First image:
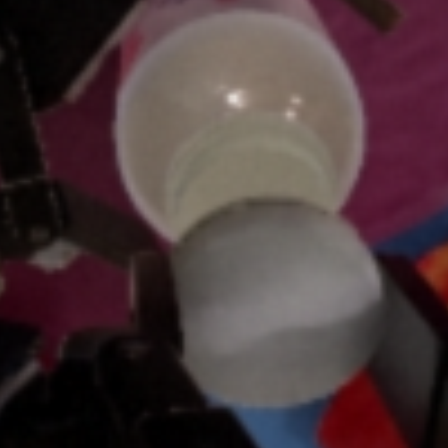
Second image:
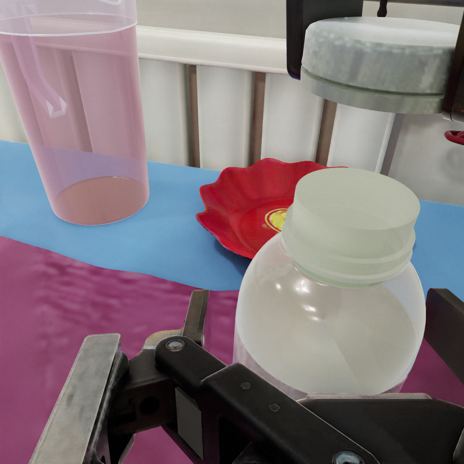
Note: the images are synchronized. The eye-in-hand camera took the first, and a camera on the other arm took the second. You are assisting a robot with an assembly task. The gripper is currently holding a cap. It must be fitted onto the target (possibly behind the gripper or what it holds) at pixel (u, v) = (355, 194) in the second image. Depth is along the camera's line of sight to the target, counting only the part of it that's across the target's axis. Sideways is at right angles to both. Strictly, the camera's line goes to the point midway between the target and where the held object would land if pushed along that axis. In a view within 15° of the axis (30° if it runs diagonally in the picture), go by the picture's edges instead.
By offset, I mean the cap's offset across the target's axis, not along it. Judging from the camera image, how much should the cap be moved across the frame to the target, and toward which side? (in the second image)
0.7 mm toward the left
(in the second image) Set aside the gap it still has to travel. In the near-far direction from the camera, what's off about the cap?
It's too near the camera.
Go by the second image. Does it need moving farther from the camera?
Yes.
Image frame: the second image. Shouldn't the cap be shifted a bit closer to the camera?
No
